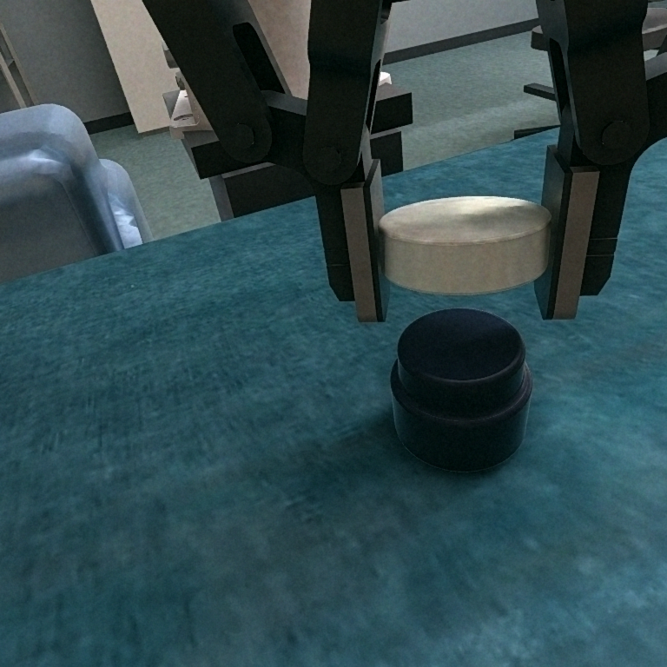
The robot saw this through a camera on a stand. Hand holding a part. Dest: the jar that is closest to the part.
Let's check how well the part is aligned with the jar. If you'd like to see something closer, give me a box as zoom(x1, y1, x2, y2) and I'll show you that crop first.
zoom(300, 180, 580, 460)
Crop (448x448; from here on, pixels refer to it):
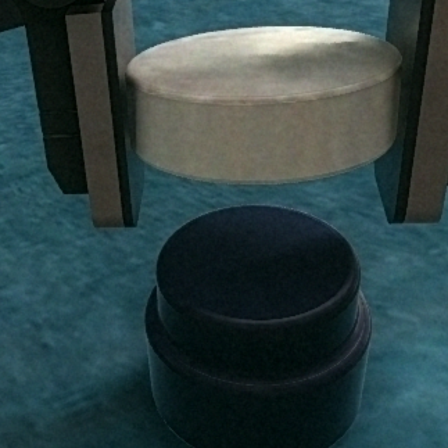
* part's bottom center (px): [258, 135]
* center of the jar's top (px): [255, 258]
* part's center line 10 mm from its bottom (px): [258, 72]
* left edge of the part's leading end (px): [131, 138]
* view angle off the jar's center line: 50.4°
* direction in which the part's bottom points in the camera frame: [0.11, 0.89, 0.45]
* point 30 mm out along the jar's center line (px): [258, 104]
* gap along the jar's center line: 23.3 mm
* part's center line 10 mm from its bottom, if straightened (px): [259, 77]
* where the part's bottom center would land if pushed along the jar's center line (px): [256, 251]

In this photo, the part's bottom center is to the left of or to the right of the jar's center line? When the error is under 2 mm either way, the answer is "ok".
ok

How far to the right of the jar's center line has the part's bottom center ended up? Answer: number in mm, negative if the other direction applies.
0.1

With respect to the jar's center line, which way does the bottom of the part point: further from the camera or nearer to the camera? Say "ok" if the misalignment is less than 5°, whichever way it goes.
nearer

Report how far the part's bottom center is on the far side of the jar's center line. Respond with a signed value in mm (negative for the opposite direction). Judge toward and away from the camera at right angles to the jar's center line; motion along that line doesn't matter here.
2.0

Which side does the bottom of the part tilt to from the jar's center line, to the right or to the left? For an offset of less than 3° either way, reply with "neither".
neither

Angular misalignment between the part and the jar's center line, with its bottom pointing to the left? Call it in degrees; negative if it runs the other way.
-0.7
